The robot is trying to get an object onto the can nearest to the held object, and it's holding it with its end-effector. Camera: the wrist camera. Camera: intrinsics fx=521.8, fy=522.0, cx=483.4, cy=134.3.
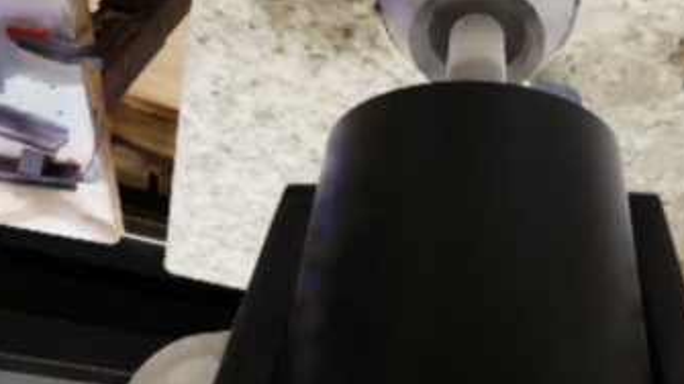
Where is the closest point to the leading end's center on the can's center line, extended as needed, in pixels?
[475, 149]

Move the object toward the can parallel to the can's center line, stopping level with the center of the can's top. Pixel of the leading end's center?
[475, 100]

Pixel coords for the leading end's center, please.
[474, 167]

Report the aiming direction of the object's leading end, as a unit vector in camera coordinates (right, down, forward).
[0.02, -0.85, 0.53]

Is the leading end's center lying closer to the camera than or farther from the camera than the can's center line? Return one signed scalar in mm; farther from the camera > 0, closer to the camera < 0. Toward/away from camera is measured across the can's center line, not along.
+4.5

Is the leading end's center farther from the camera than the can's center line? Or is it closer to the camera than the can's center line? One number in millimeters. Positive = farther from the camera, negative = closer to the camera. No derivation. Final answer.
+4.5

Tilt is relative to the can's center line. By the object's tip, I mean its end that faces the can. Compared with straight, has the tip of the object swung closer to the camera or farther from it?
closer

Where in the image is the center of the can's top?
[476, 82]

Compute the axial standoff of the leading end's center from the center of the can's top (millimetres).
19.1

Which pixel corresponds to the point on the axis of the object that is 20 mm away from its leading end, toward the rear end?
[470, 278]
